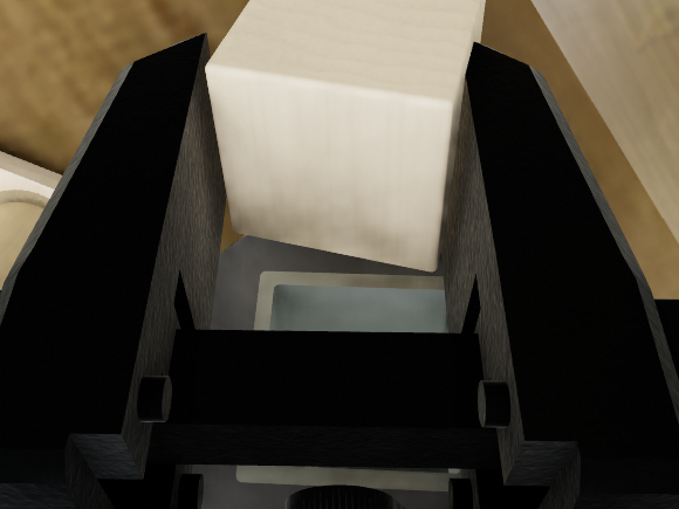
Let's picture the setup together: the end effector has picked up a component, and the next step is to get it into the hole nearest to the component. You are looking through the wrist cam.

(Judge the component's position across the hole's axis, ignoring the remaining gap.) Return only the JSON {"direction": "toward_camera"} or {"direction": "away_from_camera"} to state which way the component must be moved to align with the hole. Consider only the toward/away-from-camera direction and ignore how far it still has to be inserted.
{"direction": "toward_camera"}

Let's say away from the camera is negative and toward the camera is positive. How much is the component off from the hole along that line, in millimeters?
-17.7 mm

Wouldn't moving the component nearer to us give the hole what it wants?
Yes

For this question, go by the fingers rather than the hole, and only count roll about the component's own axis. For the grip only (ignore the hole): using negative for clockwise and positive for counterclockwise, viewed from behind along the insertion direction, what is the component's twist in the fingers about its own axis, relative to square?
-15°

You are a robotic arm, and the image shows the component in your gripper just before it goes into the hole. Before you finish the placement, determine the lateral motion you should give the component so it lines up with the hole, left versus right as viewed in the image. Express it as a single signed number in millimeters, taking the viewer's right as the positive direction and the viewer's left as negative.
+0.7 mm

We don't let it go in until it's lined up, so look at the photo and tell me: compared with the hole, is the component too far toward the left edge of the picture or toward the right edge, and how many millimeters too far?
Toward the left edge, 0.7 mm

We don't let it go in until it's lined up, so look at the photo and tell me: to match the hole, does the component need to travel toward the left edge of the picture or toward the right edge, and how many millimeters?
Toward the right edge, 0.7 mm

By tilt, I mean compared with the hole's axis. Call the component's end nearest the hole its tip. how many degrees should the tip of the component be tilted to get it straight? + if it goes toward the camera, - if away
-8°

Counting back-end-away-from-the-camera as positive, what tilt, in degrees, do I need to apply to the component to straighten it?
-8 degrees

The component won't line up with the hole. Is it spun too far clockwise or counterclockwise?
It's spun 13° too far clockwise.

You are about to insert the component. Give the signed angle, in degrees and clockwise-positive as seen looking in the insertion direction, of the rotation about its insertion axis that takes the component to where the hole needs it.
-13°
